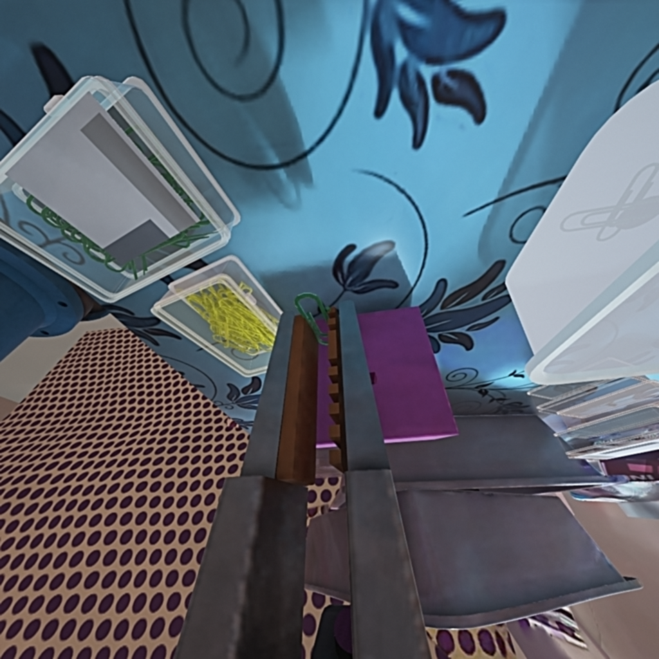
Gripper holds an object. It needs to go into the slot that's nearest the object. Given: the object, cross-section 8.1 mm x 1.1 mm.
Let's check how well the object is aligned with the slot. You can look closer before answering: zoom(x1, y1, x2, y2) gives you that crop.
zoom(260, 270, 420, 430)
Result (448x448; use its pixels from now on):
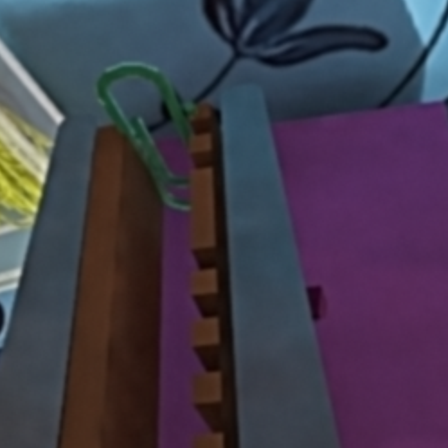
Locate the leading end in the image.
[200, 206]
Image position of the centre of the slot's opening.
[289, 305]
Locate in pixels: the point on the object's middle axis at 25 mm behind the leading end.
[144, 94]
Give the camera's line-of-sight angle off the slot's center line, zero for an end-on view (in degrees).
16°
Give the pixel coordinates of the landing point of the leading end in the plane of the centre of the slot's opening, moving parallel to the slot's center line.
[228, 287]
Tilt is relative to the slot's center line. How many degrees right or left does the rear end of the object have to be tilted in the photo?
3° right.
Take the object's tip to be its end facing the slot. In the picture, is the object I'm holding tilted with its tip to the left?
No
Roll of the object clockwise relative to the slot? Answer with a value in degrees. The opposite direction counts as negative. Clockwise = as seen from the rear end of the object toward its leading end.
1
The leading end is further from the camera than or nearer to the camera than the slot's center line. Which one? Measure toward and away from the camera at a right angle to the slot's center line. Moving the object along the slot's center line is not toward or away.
further
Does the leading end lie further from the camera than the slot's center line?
yes
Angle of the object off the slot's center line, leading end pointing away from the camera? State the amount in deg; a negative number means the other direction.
1
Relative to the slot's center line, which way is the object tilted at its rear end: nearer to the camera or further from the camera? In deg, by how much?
nearer, 1°
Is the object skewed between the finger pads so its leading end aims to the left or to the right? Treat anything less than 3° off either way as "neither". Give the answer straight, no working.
neither
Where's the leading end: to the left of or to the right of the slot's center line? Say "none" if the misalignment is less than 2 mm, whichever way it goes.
left
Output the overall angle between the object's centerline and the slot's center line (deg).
3°
